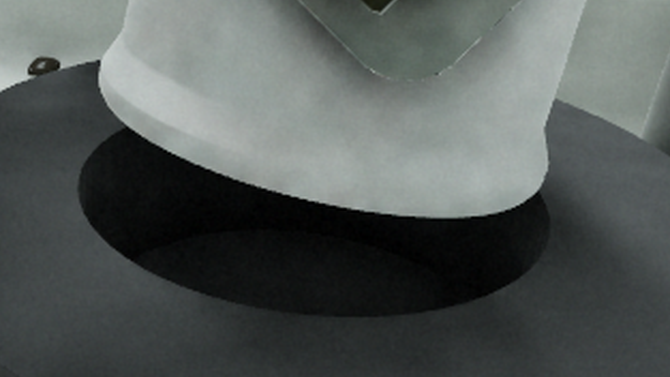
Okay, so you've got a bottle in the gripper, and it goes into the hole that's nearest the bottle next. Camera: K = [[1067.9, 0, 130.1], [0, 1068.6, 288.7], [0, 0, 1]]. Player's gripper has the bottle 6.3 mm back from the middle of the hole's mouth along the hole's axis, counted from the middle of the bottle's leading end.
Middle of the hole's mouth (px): (308,187)
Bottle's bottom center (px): (315,125)
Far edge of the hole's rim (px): (319,100)
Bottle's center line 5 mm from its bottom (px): (328,76)
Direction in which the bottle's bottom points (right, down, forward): [-0.17, 0.88, 0.45]
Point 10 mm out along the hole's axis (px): (319,93)
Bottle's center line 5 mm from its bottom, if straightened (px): (321,76)
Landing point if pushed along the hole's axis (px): (308,182)
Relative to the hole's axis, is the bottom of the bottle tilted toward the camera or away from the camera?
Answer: Toward
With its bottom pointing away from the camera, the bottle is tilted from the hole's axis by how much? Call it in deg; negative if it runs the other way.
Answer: -7
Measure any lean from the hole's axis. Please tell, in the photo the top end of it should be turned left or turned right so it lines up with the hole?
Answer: left
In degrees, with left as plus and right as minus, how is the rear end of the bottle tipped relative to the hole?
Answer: -8°
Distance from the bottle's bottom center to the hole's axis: 1.1 mm
